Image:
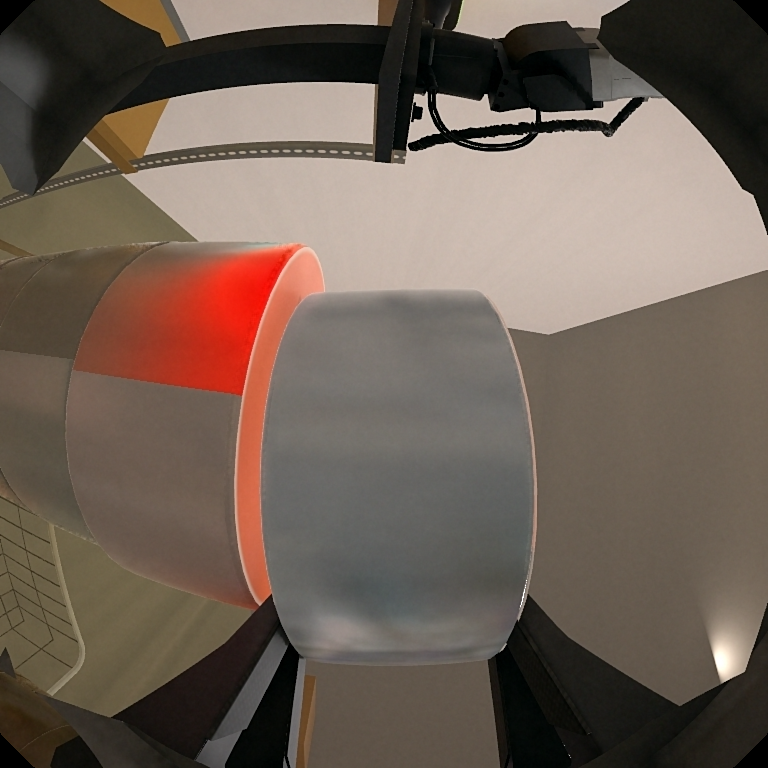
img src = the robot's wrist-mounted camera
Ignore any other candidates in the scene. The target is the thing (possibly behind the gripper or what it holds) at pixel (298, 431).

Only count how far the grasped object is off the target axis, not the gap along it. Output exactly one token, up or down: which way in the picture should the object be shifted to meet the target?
up
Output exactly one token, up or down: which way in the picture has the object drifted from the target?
down
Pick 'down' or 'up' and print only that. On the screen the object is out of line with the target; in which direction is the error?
down
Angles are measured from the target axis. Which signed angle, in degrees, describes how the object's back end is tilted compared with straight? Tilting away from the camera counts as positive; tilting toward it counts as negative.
-6°
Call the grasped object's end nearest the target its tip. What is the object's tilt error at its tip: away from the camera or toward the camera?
The tip is off by 6° away from the camera.
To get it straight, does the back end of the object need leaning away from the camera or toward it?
Away from the camera
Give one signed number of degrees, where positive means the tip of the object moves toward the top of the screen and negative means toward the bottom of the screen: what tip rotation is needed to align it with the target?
6
